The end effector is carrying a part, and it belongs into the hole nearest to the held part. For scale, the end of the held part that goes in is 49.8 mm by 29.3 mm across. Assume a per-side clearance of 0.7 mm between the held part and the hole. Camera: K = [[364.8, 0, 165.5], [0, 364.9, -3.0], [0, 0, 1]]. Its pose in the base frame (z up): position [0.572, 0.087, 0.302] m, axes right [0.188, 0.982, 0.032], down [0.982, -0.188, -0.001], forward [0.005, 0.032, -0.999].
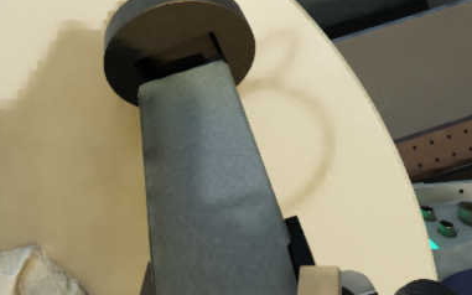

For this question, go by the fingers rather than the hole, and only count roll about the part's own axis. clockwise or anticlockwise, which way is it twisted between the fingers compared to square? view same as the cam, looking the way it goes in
clockwise
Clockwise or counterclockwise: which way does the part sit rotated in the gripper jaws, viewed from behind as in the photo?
Clockwise
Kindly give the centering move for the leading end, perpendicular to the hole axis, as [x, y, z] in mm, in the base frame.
[3.0, -0.4, -2.1]
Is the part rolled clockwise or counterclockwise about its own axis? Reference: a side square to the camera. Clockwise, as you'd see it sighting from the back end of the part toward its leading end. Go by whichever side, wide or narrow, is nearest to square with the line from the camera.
Counterclockwise
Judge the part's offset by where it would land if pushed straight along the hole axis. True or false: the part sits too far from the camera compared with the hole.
False
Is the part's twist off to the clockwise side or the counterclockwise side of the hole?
clockwise
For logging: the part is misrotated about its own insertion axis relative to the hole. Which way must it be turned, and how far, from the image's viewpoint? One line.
counterclockwise 6 degrees
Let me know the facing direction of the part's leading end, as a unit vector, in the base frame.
[-0.56, 0.02, -0.83]
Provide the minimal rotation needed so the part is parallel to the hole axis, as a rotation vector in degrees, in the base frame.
[0, 1, 0]
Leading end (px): (187, 87)
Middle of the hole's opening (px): (181, 63)
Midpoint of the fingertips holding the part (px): (231, 260)
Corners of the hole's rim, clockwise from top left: (132, 62), (212, 30), (227, 63), (153, 92)
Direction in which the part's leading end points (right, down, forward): [-0.12, -0.56, 0.82]
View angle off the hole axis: 46 degrees
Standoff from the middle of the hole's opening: 22 mm
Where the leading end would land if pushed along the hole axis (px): (181, 58)
